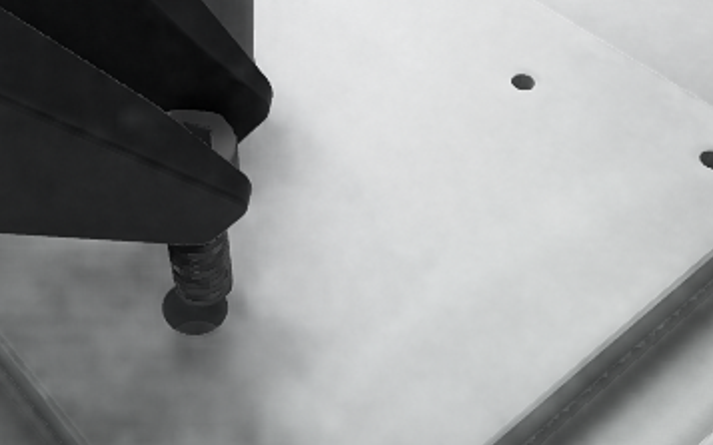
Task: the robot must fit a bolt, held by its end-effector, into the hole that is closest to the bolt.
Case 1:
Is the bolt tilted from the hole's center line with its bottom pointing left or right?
Right
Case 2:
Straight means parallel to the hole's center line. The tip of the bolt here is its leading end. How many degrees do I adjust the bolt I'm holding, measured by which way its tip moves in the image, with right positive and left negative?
-3°
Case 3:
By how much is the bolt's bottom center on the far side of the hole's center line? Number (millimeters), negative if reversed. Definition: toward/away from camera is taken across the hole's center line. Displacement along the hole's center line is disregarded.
3
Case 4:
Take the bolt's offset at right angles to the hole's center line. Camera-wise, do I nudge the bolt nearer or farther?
nearer
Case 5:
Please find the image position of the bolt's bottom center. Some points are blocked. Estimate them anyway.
(204, 284)
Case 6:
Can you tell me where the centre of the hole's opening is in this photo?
(195, 306)
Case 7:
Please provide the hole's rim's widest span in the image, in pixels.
65
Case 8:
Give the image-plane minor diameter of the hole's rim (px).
53
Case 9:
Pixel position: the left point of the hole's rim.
(162, 308)
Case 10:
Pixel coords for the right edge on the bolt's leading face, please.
(233, 281)
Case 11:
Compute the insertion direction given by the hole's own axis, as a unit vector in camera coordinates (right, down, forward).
[0.05, 0.67, 0.74]
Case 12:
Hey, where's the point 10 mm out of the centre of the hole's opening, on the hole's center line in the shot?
(192, 263)
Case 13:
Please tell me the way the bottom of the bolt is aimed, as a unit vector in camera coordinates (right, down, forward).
[0.11, 0.68, 0.73]
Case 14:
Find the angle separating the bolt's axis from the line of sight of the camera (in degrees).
37
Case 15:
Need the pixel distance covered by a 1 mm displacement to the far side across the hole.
6.0
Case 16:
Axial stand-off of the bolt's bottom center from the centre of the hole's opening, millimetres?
1 mm
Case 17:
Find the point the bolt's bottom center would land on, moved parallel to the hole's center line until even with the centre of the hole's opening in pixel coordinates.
(204, 287)
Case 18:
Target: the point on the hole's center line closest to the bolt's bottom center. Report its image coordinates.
(194, 303)
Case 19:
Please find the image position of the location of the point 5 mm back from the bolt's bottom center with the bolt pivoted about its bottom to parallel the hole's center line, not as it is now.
(203, 262)
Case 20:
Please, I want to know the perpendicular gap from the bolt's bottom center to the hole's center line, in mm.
3
